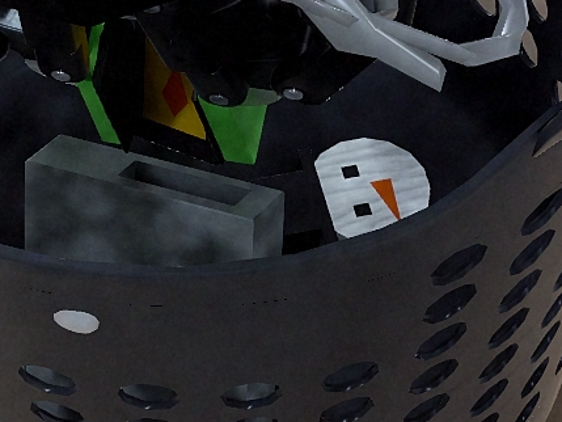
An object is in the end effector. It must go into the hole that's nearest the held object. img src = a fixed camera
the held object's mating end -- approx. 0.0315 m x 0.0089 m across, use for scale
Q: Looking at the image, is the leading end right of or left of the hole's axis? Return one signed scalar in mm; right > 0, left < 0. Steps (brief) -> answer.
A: Leading end at (182, 145), hole at (184, 182)
Gap along the axis ≈ 10.3 mm
Pushed straight in, it lands at (181, 182)
Its miss has a component of 2.4 px left
Scale that way ≈ 4.09 px/mm
Offset = 2.4 / 4.09 = 0.6 mm
=> -0.6
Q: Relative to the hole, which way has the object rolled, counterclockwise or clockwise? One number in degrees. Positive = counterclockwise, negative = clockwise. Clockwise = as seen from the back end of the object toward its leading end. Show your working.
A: Across its leading end, its midline runs from (140, 129) to (225, 161)
Matched to the hole, that would run from (135, 132) to (230, 157)
So it's rolled about 10° clockwise
=> -10
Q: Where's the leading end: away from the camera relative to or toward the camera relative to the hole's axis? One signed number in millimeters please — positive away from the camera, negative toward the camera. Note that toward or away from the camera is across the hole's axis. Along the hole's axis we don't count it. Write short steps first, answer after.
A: Leading end at (182, 145), hole at (184, 182)
Gap along the axis ≈ 10.3 mm
Pushed straight in, it lands at (181, 182)
Its miss has a component of 0.1 px toward the camera
Scale that way ≈ 1.88 px/mm
Offset = 0.1 / 1.88 = 0.1 mm
=> -0.1
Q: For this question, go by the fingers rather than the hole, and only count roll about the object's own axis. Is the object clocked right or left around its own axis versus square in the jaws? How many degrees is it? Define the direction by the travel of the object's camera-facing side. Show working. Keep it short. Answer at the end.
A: Across its leading end, its midline runs from (140, 129) to (225, 161)
Square in the fingers, that would run from (131, 137) to (234, 153)
So it's rolled about 22° left
=> 22° left
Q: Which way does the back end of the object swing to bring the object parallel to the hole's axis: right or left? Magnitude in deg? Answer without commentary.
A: 1° left
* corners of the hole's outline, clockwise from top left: (116, 175), (135, 160), (251, 190), (234, 206)
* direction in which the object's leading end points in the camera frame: [-0.03, 0.87, 0.48]
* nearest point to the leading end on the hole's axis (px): (185, 145)
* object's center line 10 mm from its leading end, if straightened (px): (184, 108)
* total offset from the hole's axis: 0.6 mm
